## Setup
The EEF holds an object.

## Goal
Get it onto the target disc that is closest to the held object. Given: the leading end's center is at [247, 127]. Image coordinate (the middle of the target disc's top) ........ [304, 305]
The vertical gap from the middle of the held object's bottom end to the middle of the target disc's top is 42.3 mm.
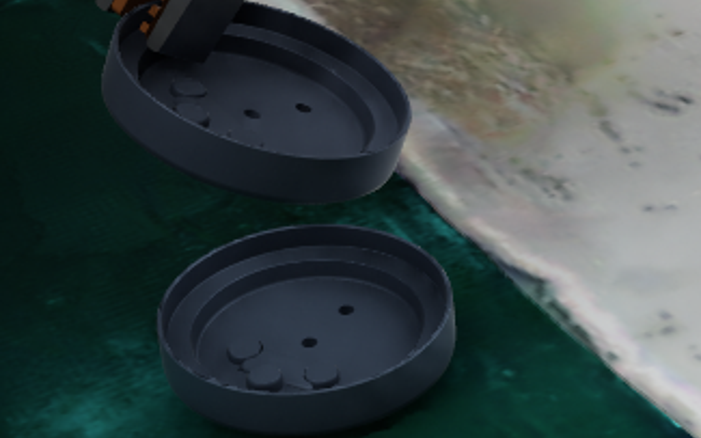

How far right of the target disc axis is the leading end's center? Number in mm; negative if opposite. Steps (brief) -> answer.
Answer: Leading end at [247, 127], target disc at [304, 305]
Gap along the axis ≈ 42.3 mm
Pushed straight on, it lands at [269, 292]
Its miss has a component of 32.8 px left
Scale that way ≈ 4.64 px/mm
Offset = 32.8 / 4.64 = 7.1 mm
Answer: -7.1
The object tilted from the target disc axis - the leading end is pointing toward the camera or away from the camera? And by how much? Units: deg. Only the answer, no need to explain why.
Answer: 1° toward
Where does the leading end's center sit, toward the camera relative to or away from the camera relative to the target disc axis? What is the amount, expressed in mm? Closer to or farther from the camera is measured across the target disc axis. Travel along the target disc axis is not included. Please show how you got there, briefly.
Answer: Leading end at [247, 127], target disc at [304, 305]
Gap along the axis ≈ 42.3 mm
Pushed straight on, it lands at [269, 292]
Its miss has a component of 17.8 px away from the camera
Scale that way ≈ 2.63 px/mm
Offset = 17.8 / 2.63 = 6.8 mm
Answer: 6.8 mm away
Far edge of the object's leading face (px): [238, 55]
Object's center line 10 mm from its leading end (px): [260, 87]
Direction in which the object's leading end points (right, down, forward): [-0.32, 0.81, 0.49]
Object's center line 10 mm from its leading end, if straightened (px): [242, 87]
